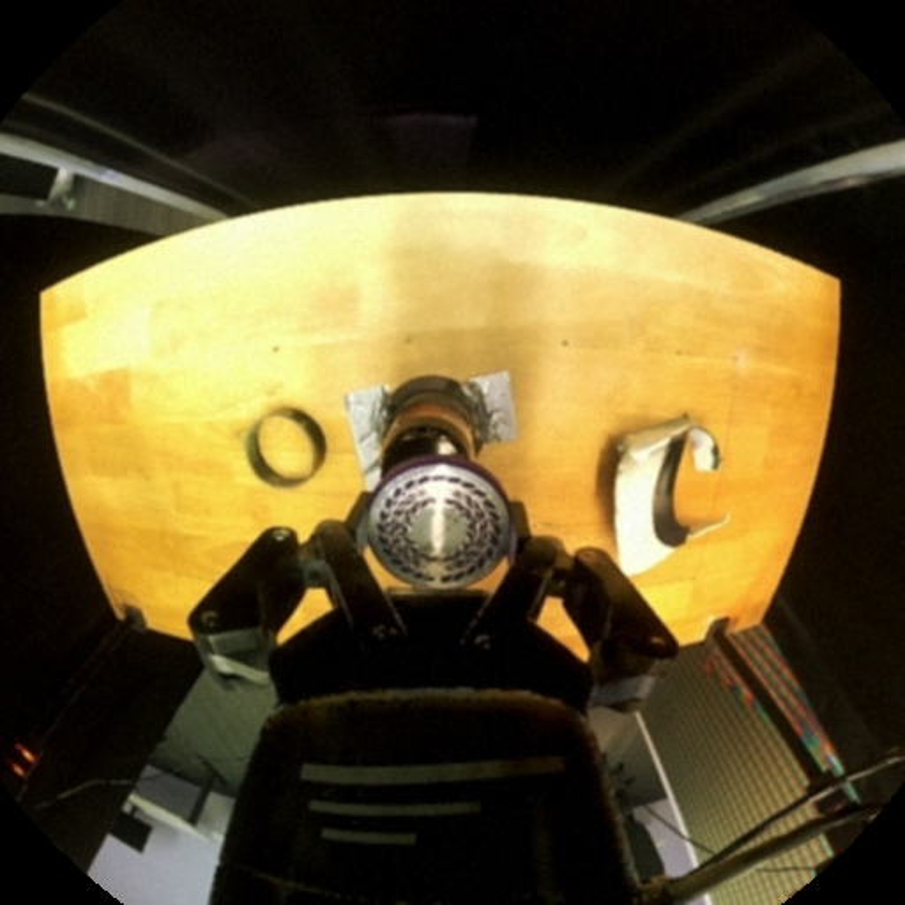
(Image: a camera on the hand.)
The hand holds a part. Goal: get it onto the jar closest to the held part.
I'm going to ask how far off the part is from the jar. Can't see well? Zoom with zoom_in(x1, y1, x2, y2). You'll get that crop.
zoom_in(350, 300, 620, 570)
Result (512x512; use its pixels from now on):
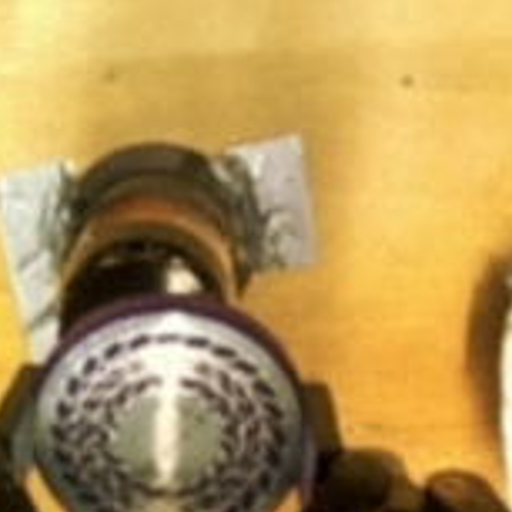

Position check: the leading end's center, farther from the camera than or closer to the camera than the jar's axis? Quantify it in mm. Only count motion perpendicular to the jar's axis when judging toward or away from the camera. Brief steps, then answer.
Leading end at [168, 424], jar at [140, 339]
Gap along the axis ≈ 84.6 mm
Pushed straight on, it lands at [174, 306]
Its miss has a component of 36.4 px closer to the camera
Scale that way ≈ 2.68 px/mm
Offset = 36.4 / 2.68 = 13.6 mm
=> 13.6 mm closer

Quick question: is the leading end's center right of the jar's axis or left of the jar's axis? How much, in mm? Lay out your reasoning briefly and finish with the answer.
Leading end at [168, 424], jar at [140, 339]
Gap along the axis ≈ 84.6 mm
Pushed straight on, it lands at [174, 306]
Its miss has a component of 30.3 px right
Scale that way ≈ 2.85 px/mm
Offset = 30.3 / 2.85 = 10.6 mm
=> 10.6 mm right

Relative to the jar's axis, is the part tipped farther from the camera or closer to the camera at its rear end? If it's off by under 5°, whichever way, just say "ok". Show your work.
If it were straight, the part would be seen about 29° from end-on
It's seen about 27° from end-on
Its rear end leans 29 - 27 = 2° closer to the camera, so its leading end points farther from the camera
=> ok

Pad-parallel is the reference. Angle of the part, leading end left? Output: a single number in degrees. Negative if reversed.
0

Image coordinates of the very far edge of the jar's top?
[133, 413]

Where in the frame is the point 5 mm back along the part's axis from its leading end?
[168, 434]

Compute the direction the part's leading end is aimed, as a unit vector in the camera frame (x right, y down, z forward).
[-0.01, -0.28, 0.96]
